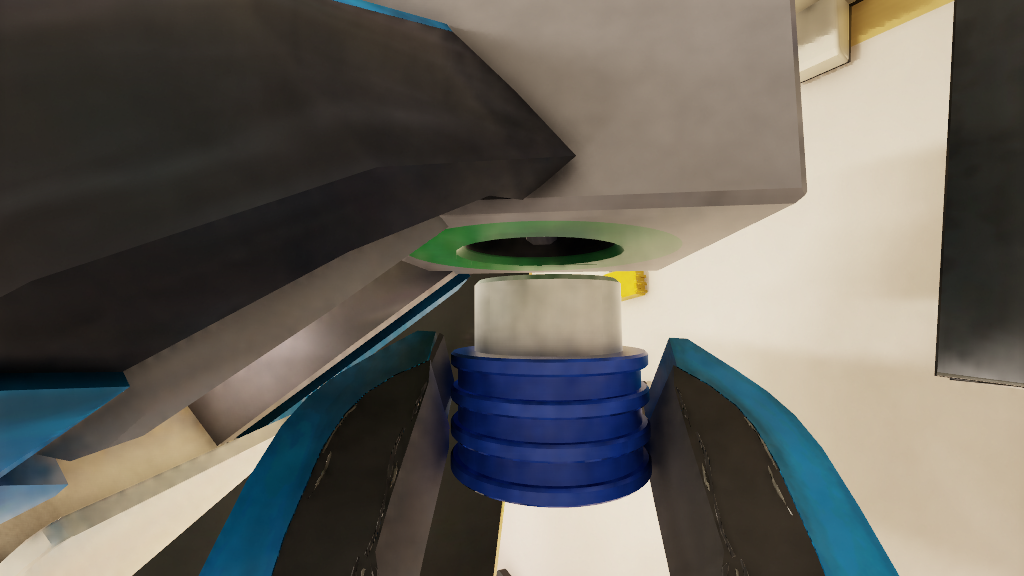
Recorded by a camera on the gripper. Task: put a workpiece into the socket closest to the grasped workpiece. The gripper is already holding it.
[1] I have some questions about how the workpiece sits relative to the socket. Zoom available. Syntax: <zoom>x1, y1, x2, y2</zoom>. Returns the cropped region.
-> <zoom>440, 160, 790, 510</zoom>
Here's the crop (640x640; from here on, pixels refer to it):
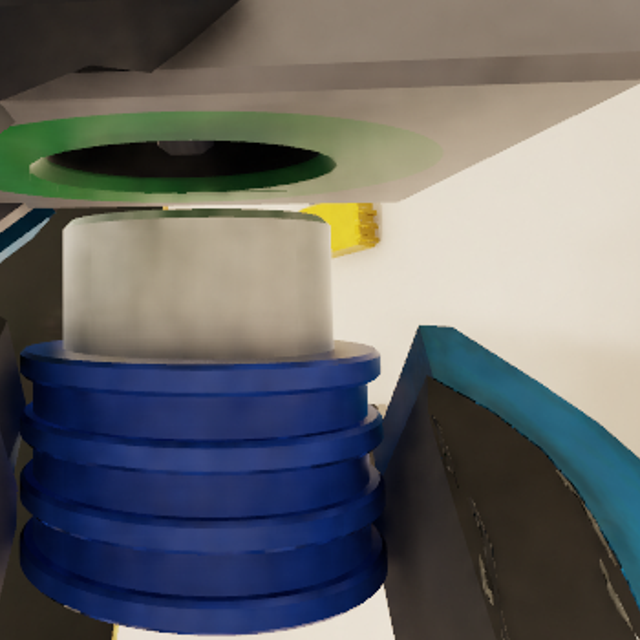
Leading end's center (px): (194, 222)
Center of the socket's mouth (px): (179, 170)
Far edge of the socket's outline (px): (180, 190)
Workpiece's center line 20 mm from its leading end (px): (196, 387)
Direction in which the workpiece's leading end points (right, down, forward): [-0.01, -1.00, 0.07]
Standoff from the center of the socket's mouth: 6.1 mm
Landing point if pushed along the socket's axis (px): (193, 172)
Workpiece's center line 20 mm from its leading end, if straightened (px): (197, 387)
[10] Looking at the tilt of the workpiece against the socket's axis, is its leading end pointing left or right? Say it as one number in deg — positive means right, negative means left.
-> 0.4
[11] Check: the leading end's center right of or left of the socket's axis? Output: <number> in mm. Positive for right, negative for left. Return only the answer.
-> 1.7
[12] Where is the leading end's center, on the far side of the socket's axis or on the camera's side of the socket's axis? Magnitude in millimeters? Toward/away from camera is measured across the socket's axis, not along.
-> 1.8 mm to the far side
